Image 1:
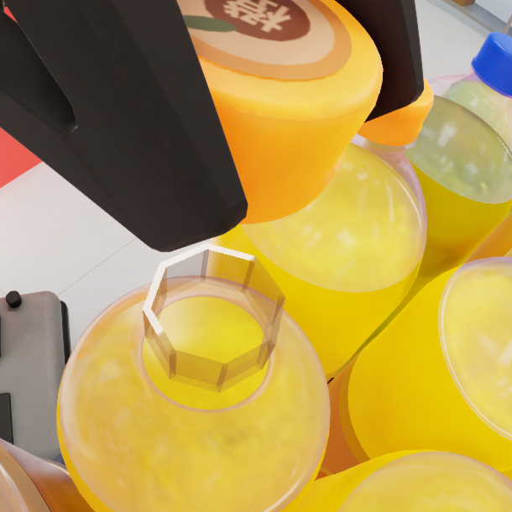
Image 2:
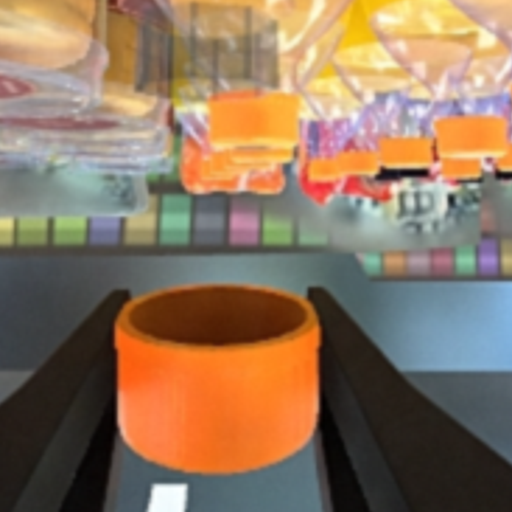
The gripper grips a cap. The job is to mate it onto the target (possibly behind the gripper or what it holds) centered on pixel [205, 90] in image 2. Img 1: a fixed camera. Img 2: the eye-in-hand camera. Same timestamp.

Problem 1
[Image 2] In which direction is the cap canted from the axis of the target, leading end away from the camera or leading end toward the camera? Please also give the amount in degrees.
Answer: toward, 8 deg
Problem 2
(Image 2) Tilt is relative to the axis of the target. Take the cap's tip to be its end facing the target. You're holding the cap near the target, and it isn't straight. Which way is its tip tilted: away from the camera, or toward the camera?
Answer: toward
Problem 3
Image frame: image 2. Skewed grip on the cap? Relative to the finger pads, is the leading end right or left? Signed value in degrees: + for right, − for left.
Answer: 0
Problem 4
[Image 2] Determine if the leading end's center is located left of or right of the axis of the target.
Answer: right
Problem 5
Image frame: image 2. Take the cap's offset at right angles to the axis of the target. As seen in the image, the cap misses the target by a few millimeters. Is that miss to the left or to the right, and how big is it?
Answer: To the right, 2.7 mm
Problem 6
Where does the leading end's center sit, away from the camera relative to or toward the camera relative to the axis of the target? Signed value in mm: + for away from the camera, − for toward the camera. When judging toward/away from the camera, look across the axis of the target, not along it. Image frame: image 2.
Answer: -7.2
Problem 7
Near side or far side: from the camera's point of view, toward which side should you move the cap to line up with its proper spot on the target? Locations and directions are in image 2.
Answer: Far side
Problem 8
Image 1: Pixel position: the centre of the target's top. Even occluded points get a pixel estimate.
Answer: (215, 302)
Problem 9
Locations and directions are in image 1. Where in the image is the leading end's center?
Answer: (219, 119)
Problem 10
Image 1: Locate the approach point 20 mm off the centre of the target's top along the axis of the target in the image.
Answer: (229, 237)
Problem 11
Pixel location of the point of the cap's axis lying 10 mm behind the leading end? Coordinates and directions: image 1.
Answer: (239, 59)
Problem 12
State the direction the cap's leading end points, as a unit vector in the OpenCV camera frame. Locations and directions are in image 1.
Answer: [-0.24, 0.31, 0.92]
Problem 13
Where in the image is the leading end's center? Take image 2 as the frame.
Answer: (218, 312)
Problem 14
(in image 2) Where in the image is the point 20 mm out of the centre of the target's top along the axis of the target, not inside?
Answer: (203, 205)
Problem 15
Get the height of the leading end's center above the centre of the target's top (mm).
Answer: 35.8 mm
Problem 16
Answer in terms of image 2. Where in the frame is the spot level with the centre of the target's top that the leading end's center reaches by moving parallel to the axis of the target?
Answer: (220, 83)
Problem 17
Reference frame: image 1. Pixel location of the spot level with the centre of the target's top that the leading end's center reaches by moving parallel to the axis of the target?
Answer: (199, 268)
